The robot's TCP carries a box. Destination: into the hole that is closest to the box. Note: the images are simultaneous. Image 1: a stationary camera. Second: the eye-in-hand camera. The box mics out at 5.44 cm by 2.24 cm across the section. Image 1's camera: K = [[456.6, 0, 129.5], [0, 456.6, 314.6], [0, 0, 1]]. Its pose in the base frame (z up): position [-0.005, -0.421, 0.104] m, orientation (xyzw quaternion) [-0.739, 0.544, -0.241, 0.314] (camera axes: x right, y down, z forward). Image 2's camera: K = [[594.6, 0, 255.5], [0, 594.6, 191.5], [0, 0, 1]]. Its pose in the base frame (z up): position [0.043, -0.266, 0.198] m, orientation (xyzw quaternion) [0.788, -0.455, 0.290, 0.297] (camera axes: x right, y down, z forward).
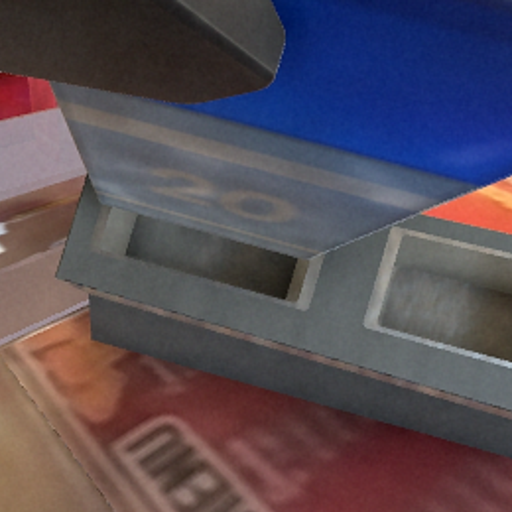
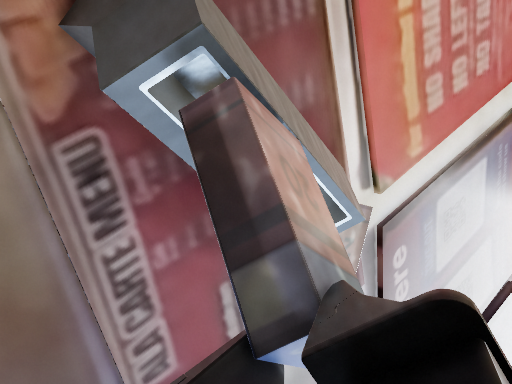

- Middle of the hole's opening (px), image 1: (206, 232)
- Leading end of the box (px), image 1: (214, 188)
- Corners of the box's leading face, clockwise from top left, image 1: (122, 118), (334, 174), (309, 261), (98, 203)
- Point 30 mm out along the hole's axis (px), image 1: (202, 196)
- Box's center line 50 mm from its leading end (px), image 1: (263, 83)
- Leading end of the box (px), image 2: (244, 127)
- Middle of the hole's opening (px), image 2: (218, 116)
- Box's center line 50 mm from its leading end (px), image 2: (289, 248)
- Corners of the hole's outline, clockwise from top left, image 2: (146, 90), (203, 52), (279, 139), (229, 168)
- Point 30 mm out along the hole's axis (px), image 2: (236, 175)
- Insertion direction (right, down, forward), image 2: [-0.24, -0.76, 0.61]
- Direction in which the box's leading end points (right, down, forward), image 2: [-0.30, -0.83, 0.48]
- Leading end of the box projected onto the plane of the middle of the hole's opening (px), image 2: (236, 105)
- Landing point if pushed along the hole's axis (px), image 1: (215, 204)
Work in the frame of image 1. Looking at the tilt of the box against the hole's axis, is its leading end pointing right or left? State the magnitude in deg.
Left, 8°
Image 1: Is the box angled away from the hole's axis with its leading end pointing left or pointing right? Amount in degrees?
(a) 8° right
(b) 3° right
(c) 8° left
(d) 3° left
c
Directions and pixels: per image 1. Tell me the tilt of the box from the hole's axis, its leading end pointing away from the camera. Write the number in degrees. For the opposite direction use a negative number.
4
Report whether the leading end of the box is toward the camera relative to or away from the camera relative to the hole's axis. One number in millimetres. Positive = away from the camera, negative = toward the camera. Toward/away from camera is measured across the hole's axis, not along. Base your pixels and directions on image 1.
7.8
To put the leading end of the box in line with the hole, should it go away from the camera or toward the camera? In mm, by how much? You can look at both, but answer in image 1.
Toward, 7.8 mm
